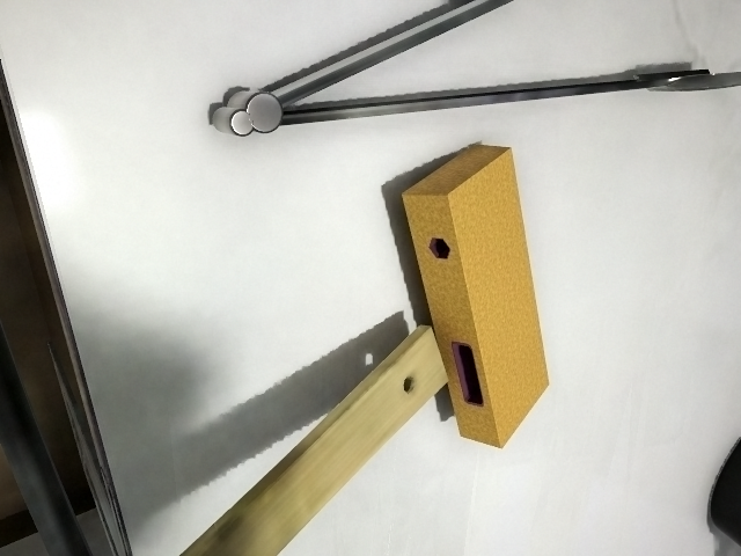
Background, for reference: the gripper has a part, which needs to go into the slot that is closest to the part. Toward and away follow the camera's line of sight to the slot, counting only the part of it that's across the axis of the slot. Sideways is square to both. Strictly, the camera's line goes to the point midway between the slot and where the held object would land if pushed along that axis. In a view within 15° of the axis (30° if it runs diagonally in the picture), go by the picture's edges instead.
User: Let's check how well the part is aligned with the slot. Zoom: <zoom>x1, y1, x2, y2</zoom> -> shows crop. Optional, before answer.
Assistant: <zoom>210, 170, 580, 540</zoom>
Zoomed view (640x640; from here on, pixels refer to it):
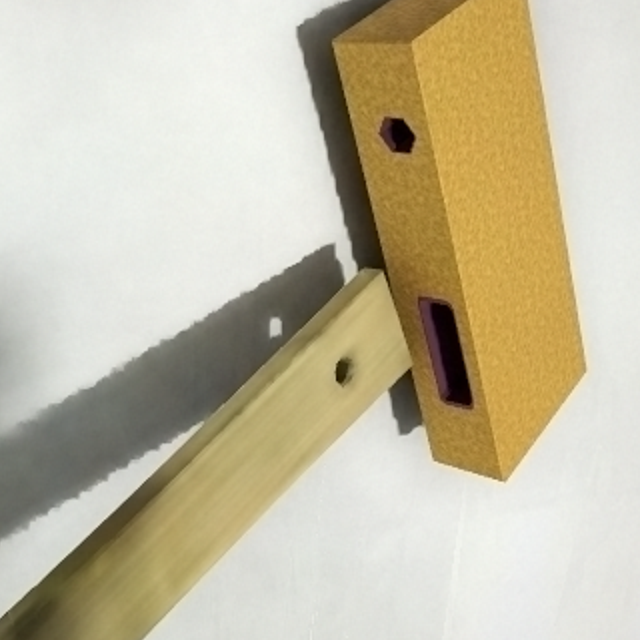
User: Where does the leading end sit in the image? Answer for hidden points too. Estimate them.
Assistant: (390,315)
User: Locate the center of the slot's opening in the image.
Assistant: (446,354)
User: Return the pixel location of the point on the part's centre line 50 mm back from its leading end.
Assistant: (242,463)
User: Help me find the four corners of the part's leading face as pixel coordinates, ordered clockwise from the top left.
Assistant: (363,264), (387,268), (416,365), (392,360)
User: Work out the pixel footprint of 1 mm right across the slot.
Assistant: 4.7
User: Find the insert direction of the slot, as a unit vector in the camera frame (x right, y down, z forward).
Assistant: [0.61, -0.47, 0.64]
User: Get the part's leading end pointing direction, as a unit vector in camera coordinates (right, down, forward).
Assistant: [0.62, -0.48, 0.62]
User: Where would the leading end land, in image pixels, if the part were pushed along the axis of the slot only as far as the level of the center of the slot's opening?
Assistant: (402,303)
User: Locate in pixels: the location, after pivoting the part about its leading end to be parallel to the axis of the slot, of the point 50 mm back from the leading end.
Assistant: (245,462)
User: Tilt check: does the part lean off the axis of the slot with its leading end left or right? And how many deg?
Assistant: 0°
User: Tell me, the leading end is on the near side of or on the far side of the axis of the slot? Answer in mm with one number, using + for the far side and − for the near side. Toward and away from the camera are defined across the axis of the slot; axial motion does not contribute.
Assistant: -2
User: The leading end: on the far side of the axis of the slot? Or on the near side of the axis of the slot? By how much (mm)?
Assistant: near side, 2 mm
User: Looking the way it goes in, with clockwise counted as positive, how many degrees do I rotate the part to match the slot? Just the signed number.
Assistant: +3
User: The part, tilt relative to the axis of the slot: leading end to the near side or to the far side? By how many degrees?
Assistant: near side, 1°
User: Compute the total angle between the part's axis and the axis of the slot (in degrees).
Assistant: 1°
